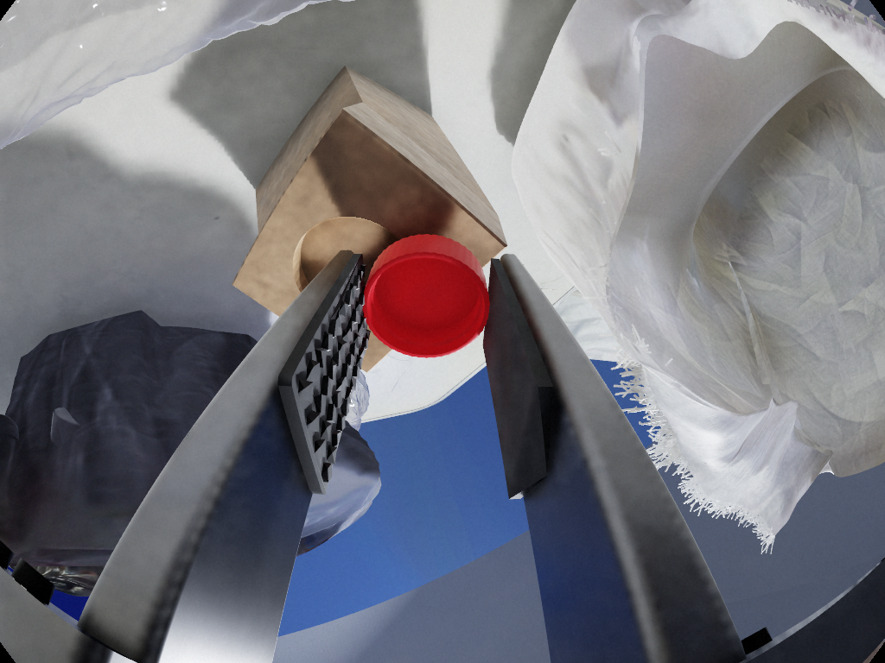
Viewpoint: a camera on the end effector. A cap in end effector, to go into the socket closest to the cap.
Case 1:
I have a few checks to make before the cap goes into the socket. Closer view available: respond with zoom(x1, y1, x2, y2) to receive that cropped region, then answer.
zoom(170, 100, 620, 550)
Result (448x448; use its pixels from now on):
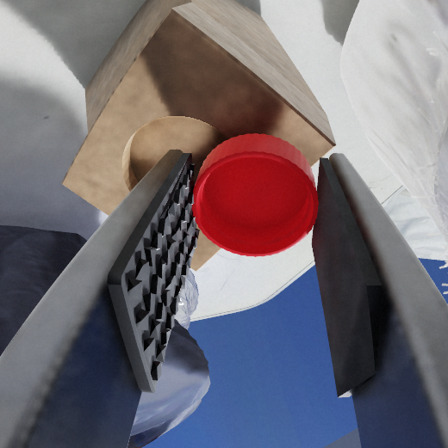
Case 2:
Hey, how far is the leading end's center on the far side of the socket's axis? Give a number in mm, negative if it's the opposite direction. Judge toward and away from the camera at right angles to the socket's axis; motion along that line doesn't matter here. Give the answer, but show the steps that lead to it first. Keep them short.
Leading end at [256, 185], socket at [180, 174]
Gap along the axis ≈ 6.9 mm
Pushed straight in, it lands at [257, 172]
Its miss has a component of 22.3 px to the near side
Scale that way ≈ 3.06 px/mm
Offset = 22.3 / 3.06 = 7.3 mm
Answer: -7.3
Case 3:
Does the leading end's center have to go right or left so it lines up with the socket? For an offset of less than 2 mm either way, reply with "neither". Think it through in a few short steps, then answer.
Leading end at [256, 185], socket at [180, 174]
Gap along the axis ≈ 6.9 mm
Pushed straight in, it lands at [257, 172]
Its miss has a component of 73.6 px right
Scale that way ≈ 3.56 px/mm
Offset = 73.6 / 3.56 = 20.7 mm
Answer: Left
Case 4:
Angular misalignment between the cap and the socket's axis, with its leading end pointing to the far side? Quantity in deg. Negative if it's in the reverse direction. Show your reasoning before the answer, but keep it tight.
Leading end at [256, 185]
10 mm back along its center line: [254, 206]
If it were straight, that would be at [254, 206]
The difference has a component of 0.6 px to the near side
At about 3.46 px/mm, that's 0.6 / 3.46 = 0.2 mm
Its tail end leans asin(0.2 / 10) = 1° that way, so its leading end points to the far side
Answer: 1
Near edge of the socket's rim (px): [193, 117]
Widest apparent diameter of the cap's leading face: 115 px
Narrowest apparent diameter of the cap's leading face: 99 px
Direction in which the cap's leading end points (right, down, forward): [0.00, -0.61, 0.79]
